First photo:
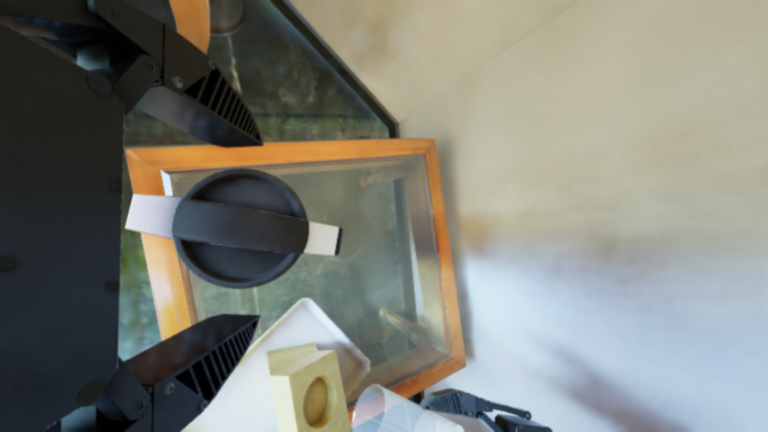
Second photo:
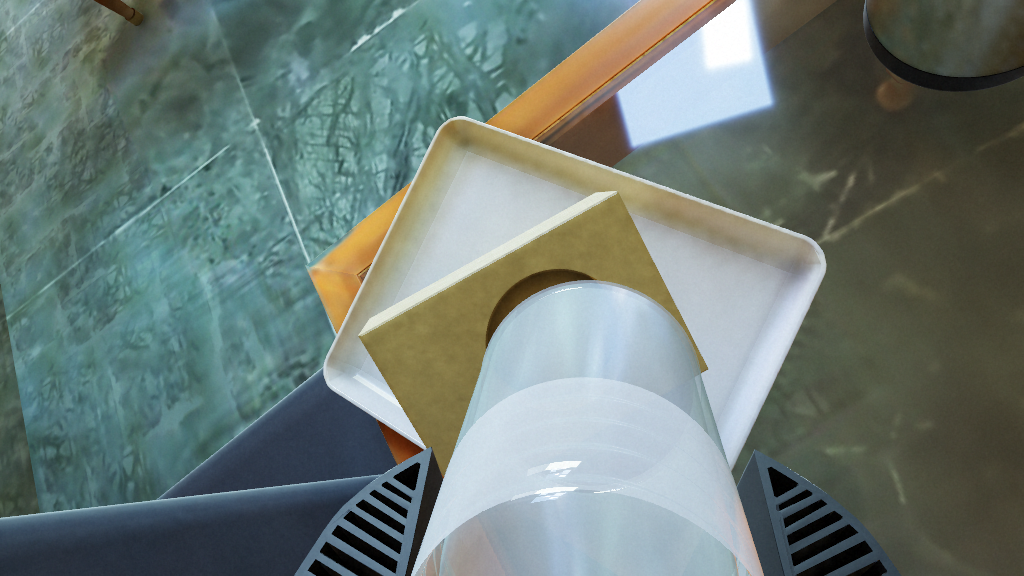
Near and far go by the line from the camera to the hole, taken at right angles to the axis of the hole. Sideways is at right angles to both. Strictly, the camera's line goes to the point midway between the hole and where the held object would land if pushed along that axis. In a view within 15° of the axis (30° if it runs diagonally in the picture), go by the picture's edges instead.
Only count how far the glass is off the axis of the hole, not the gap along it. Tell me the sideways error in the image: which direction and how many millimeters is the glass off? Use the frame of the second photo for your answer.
Left, 8.7 mm

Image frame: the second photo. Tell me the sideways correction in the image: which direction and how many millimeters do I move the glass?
Right, 8.7 mm

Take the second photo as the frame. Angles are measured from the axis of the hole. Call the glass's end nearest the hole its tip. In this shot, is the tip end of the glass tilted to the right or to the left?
It's tilted to the right.

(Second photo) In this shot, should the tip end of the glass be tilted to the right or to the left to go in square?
It should be tilted to the left.

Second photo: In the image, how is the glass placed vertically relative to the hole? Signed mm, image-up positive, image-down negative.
+7.6 mm

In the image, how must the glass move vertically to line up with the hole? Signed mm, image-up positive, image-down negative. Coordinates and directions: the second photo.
-7.6 mm
